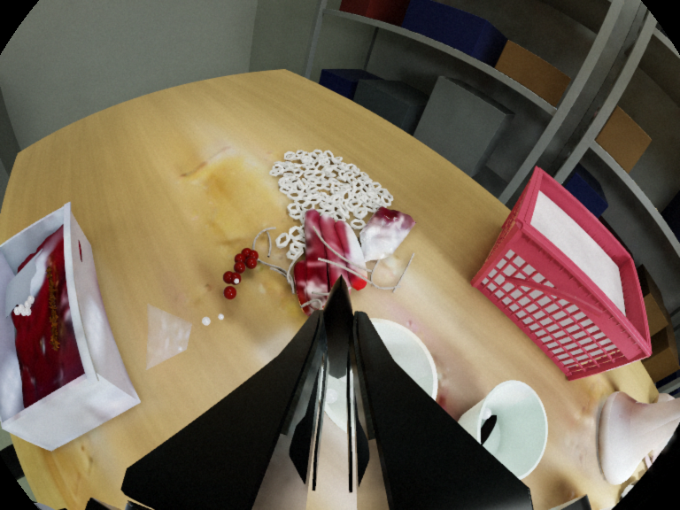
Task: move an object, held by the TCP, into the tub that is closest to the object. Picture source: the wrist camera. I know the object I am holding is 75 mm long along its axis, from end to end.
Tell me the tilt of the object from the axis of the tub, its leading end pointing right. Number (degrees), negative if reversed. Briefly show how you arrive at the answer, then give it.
Leading end at (337, 374)
50 mm back along its center line: (337, 324)
If it were straight, that would be at (368, 343)
The difference has a component of 29.1 px left
At about 2.63 px/mm, that's 29.1 / 2.63 = 11.1 mm
Its rear end leans asin(11.1 / 50) = 13° that way, so its leading end points right
Answer: 13
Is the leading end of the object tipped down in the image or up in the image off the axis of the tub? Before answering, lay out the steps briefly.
Leading end at (337, 374)
50 mm back along its center line: (337, 324)
If it were straight, that would be at (368, 343)
The difference has a component of 17.9 px up in the image
At about 2.49 px/mm, that's 17.9 / 2.49 = 7.2 mm
Its rear end leans asin(7.2 / 50) = 8° that way, so its leading end points down in the image
Answer: Down
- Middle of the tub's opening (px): (381, 376)
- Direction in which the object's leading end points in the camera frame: [-0.01, 0.73, 0.69]
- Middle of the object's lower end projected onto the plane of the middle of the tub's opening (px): (336, 375)
